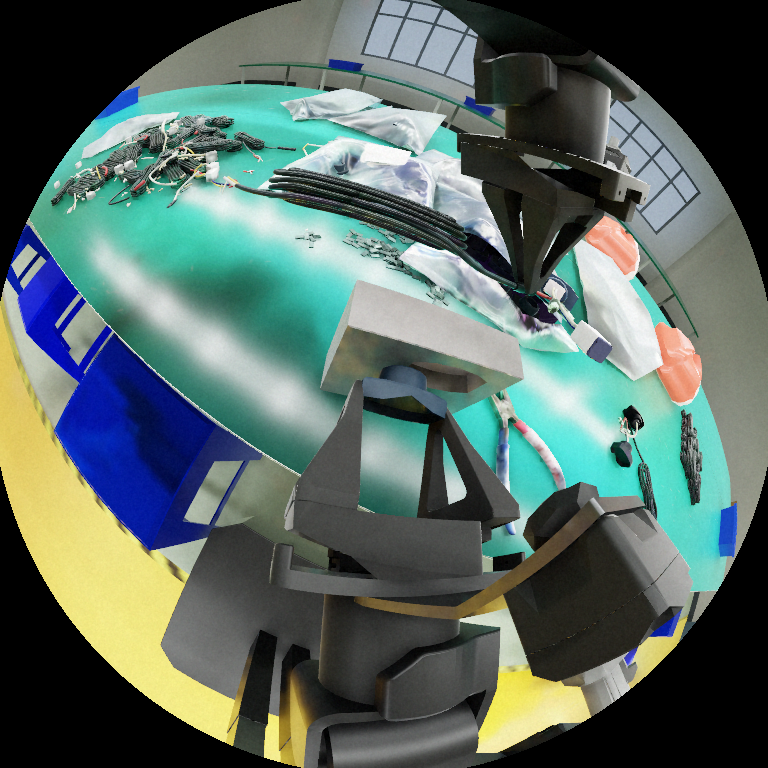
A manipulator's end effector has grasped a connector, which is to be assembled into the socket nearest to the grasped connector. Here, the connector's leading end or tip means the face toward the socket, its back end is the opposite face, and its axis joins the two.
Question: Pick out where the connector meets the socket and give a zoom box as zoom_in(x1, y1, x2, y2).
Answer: zoom_in(210, 210, 540, 540)
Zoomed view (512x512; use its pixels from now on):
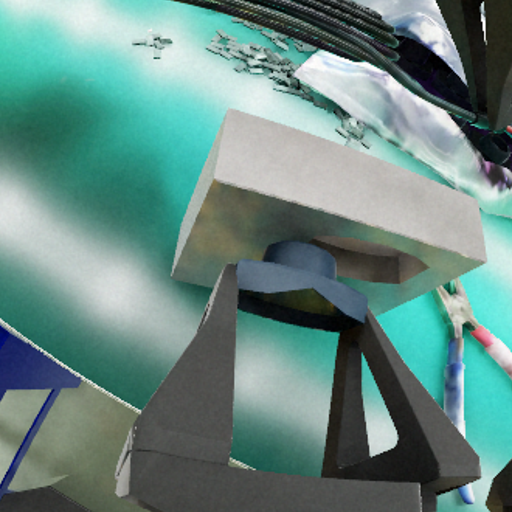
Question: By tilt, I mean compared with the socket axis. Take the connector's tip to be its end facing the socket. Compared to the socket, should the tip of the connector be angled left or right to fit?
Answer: Left.
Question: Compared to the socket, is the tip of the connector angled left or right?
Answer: Right.
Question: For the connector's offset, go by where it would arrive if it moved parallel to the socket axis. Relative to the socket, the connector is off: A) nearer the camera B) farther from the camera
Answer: A
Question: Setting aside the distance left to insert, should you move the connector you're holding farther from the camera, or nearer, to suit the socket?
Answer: Farther
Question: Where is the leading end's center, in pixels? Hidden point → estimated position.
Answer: [301, 254]
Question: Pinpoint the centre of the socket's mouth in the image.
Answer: [363, 262]
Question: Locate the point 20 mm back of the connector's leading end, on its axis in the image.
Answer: [293, 304]
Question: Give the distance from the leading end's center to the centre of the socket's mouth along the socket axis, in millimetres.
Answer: 4.6 mm
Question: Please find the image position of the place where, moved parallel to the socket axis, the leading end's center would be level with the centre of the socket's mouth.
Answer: [301, 243]
